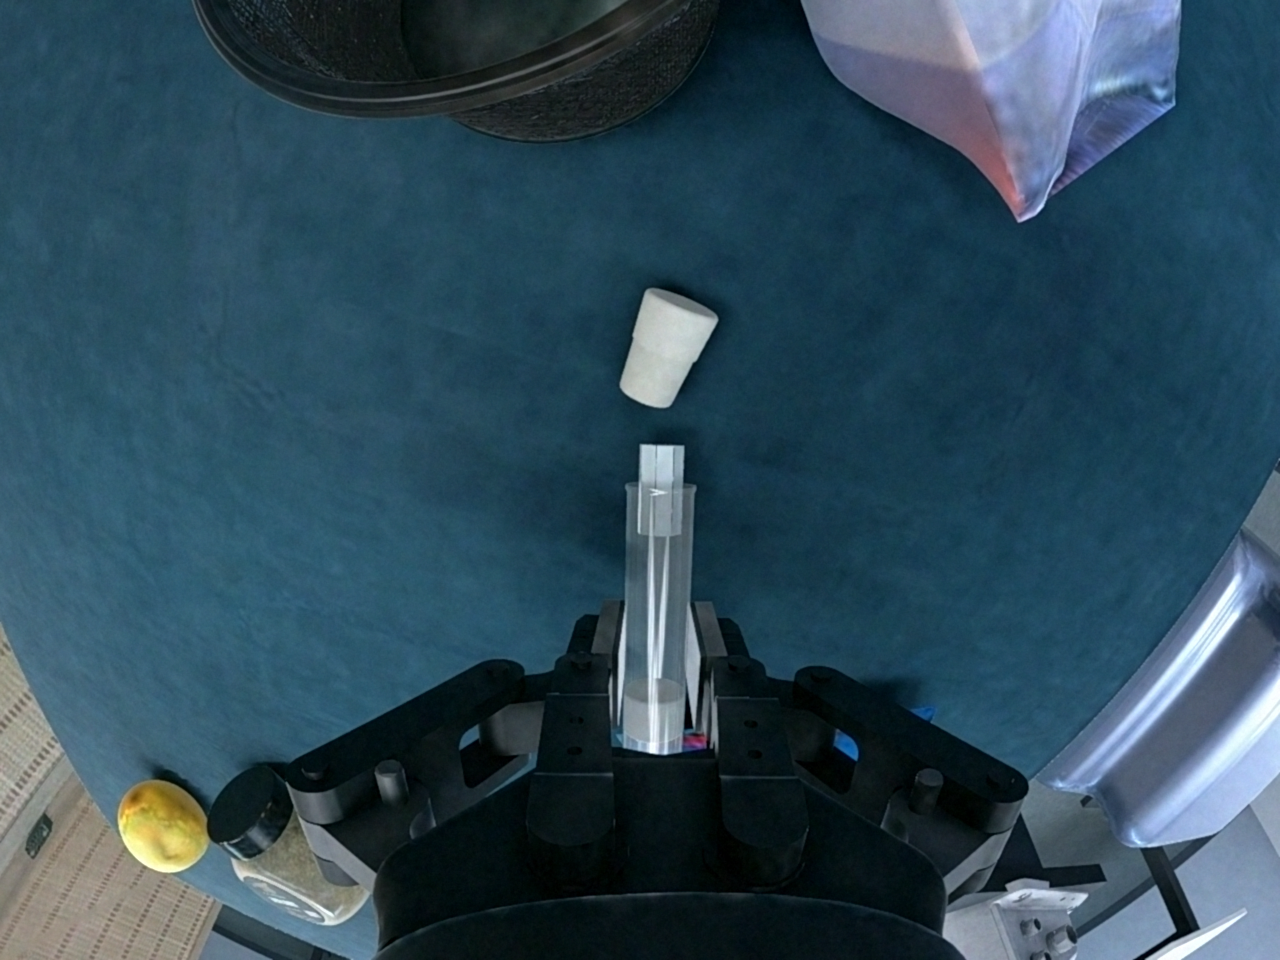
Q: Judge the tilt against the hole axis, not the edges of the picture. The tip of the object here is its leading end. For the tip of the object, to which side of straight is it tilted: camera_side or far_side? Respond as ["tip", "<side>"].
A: ["tip", "far_side"]
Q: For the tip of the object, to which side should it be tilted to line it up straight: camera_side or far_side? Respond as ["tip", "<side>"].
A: ["tip", "camera_side"]
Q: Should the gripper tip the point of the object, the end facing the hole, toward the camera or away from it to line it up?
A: Toward the camera
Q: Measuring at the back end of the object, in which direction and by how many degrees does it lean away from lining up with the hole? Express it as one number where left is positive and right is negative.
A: -21.4°
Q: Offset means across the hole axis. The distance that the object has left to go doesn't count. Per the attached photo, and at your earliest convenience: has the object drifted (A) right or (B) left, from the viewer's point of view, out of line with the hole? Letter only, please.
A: A
